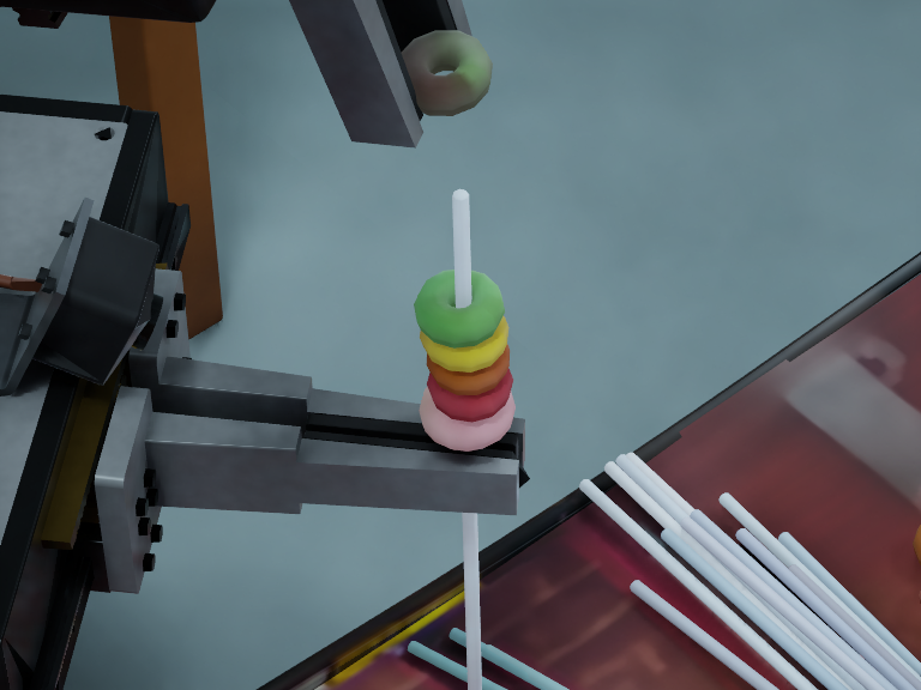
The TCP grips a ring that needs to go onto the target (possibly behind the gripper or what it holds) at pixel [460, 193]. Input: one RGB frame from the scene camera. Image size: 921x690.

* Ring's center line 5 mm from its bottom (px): (443, 68)
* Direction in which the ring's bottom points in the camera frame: [0.10, 0.63, 0.77]
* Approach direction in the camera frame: [0.01, 0.69, 0.73]
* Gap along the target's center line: 28.5 mm
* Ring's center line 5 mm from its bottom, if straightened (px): (445, 67)
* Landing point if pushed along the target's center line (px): (448, 197)
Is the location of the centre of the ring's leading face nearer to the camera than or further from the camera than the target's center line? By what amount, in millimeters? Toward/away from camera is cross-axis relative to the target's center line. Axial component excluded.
0.9 mm nearer
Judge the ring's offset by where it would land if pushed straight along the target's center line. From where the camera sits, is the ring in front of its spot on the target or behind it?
in front
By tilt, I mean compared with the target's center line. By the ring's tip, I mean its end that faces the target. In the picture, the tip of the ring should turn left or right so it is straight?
left
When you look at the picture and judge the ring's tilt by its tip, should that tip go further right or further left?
The tip should go further left.
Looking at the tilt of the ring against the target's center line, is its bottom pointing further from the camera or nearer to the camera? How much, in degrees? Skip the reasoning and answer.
4 degrees further
